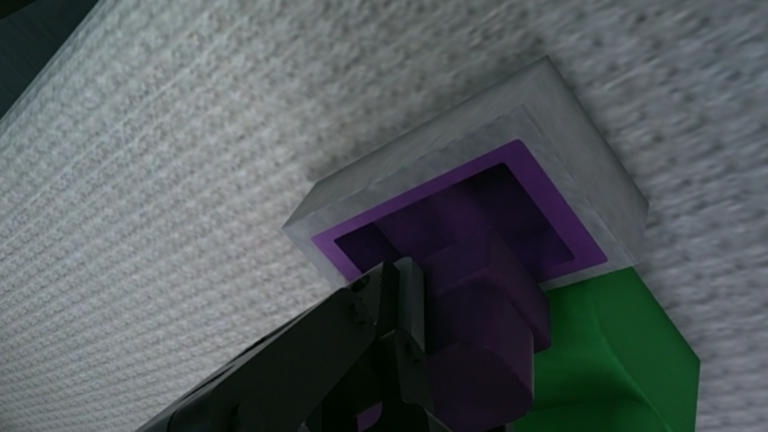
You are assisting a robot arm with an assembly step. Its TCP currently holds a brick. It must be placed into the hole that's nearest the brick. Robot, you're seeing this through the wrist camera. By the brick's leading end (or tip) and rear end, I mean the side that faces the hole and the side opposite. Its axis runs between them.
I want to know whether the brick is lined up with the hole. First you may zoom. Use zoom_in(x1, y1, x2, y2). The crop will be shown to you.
zoom_in(270, 32, 670, 432)
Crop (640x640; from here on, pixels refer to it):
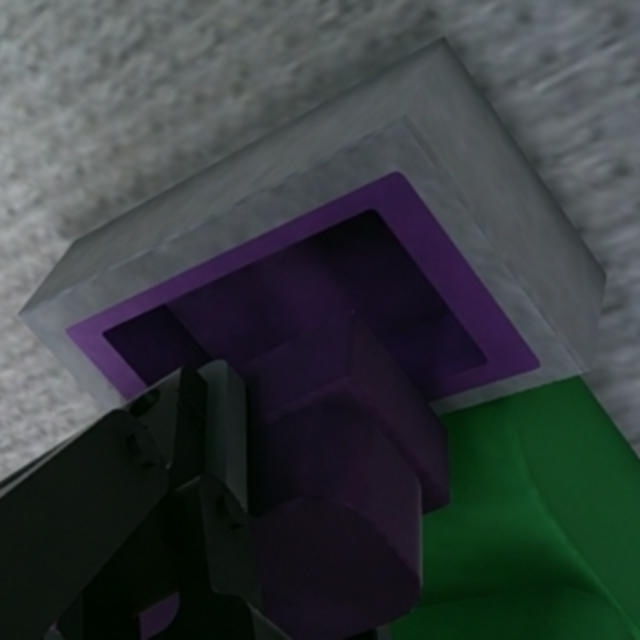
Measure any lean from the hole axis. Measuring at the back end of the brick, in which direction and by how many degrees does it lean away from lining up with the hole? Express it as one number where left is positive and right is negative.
-10°
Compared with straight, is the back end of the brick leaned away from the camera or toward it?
Toward the camera
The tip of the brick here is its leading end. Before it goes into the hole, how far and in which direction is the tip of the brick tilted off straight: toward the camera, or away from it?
10° away from the camera
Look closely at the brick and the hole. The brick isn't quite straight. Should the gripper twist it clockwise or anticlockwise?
anticlockwise
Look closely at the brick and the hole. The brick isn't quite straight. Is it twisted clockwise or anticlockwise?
clockwise
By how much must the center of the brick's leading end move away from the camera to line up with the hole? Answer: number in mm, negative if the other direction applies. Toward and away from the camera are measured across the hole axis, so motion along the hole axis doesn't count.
-15.4
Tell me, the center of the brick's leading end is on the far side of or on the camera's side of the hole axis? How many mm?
Far side, 15.4 mm
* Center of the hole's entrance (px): (279, 346)
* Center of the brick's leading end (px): (255, 441)
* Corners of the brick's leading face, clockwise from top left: (76, 449), (353, 307), (450, 432), (174, 551)
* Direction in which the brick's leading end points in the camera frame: [0.17, -0.55, 0.82]
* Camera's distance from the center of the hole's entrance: 20.0 cm
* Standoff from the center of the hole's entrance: 9.4 mm
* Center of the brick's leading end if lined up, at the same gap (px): (262, 381)
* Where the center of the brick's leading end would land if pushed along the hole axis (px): (271, 406)
